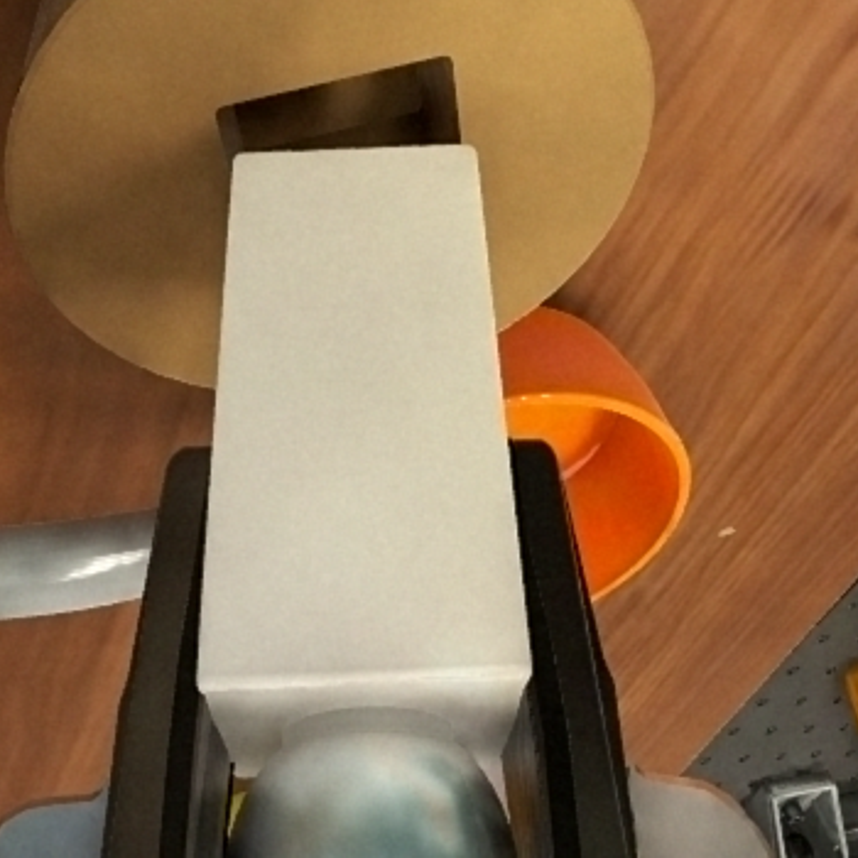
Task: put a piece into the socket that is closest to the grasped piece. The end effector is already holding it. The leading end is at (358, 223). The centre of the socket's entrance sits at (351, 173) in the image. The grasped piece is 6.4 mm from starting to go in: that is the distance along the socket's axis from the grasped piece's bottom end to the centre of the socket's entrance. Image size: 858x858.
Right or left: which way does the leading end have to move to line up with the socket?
right

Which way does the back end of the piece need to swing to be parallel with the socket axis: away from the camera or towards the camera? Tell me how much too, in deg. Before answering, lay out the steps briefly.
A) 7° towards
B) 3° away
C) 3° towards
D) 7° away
If it were straight, the piece would be seen about 46° from end-on
It's seen about 53° from end-on
Its back end leans 53 - 46 = 7° away from the camera, so its leading end points towards the camera
Answer: A

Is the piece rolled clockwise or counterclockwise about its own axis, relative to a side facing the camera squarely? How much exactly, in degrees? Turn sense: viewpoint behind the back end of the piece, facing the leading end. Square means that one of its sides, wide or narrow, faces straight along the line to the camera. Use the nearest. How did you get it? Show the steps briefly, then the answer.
Across its leading end, its midline runs from (246, 227) to (471, 218)
Square to the camera, that would run from (245, 225) to (471, 220)
So it's rolled about 1° counterclockwise
Answer: 1° counterclockwise

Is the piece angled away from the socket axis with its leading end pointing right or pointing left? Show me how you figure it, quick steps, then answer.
Leading end at (358, 223)
50 mm back along its center line: (366, 639)
If it were straight, that would be at (453, 593)
The difference has a component of 98.4 px left
At about 10.07 px/mm, that's 98.4 / 10.07 = 9.8 mm
Its back end leans asin(9.8 / 50) = 11° that way, so its leading end points right
Answer: right

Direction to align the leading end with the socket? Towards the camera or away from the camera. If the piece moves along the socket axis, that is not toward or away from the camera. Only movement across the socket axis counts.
towards

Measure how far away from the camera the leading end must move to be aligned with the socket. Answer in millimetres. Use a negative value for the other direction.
-3.8

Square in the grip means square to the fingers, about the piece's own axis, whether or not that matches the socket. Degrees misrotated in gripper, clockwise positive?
-2°

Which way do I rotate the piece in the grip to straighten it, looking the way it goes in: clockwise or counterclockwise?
clockwise

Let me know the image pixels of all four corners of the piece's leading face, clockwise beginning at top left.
(232, 150), (475, 140), (467, 286), (257, 294)

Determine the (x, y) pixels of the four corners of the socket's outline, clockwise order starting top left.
(213, 108), (451, 53), (470, 229), (259, 283)

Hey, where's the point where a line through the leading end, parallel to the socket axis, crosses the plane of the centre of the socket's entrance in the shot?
(351, 193)
